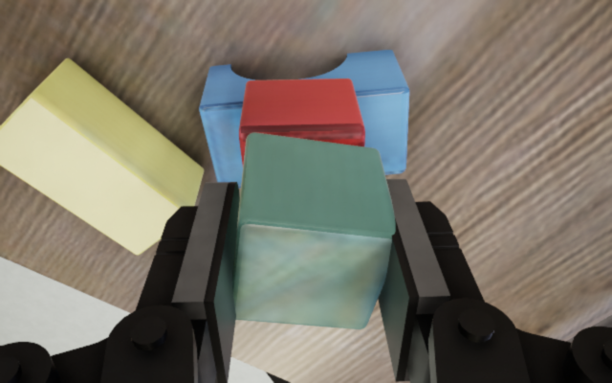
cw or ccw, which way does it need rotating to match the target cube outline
ccw
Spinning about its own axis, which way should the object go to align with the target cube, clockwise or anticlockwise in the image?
It should go anticlockwise.
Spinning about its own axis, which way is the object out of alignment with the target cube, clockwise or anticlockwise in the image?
It's out clockwise.
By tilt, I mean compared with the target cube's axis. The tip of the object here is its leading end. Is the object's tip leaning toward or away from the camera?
It's leaning toward the camera.
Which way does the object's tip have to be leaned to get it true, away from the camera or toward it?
Away
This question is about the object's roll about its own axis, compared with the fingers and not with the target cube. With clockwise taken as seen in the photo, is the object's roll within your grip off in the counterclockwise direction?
No
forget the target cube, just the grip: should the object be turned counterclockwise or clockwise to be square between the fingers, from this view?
counterclockwise
